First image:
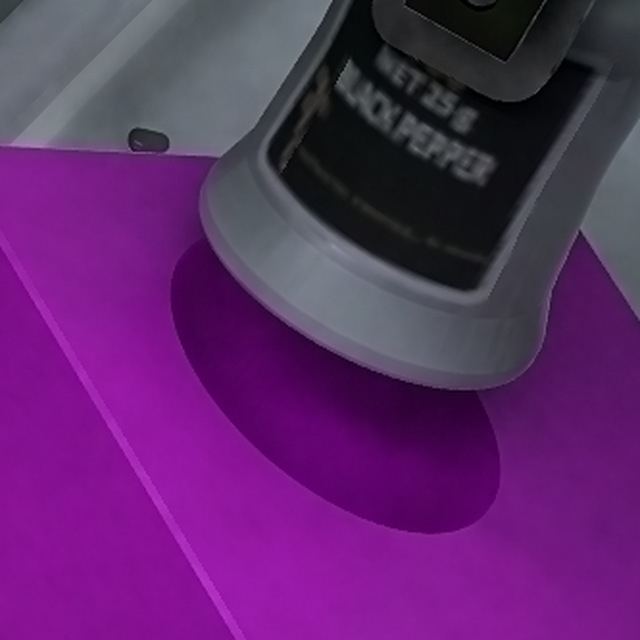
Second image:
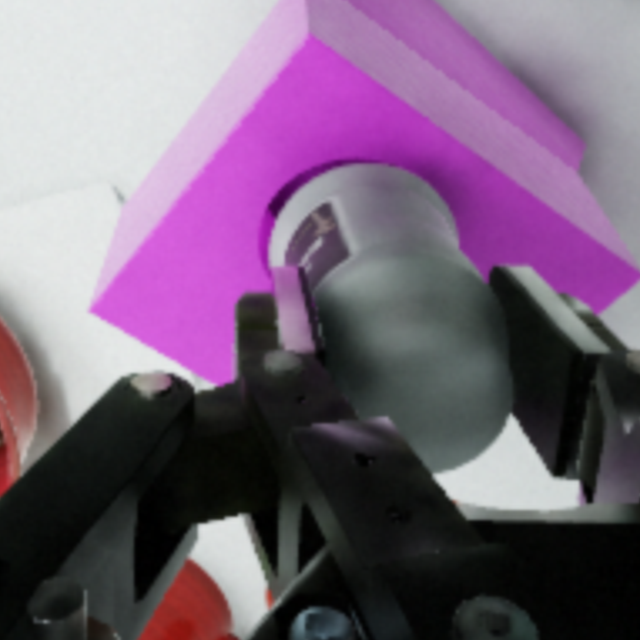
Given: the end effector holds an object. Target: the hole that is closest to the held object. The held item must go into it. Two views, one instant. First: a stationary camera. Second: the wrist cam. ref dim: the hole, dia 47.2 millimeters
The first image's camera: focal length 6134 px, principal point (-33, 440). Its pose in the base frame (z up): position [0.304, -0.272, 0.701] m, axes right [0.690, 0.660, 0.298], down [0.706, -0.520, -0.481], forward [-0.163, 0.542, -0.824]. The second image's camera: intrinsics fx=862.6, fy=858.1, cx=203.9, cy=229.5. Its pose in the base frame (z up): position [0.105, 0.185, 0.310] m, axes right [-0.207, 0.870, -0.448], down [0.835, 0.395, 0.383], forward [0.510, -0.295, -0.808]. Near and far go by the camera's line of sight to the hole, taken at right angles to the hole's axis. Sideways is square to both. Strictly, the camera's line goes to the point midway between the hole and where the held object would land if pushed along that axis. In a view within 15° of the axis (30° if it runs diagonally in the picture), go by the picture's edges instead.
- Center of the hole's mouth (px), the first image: (337, 379)
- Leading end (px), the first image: (365, 277)
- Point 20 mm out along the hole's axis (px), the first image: (433, 268)
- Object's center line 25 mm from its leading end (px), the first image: (458, 106)
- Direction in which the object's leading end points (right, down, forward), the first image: [-0.40, 0.77, 0.49]
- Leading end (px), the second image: (362, 250)
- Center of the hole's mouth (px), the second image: (351, 242)
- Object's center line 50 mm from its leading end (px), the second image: (404, 350)
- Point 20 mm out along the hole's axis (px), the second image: (357, 286)
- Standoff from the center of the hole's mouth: 12.7 mm
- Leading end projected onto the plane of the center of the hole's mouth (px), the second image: (357, 224)
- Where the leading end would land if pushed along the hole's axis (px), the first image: (304, 347)
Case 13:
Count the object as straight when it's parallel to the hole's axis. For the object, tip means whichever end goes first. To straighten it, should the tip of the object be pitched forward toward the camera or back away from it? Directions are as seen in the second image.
The tip should be pitched forward toward the camera.
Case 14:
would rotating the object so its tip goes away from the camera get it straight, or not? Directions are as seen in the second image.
no
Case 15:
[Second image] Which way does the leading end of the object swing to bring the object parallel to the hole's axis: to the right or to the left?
Right
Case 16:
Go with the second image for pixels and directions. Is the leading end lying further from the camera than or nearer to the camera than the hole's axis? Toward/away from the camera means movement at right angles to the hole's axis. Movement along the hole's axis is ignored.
Nearer
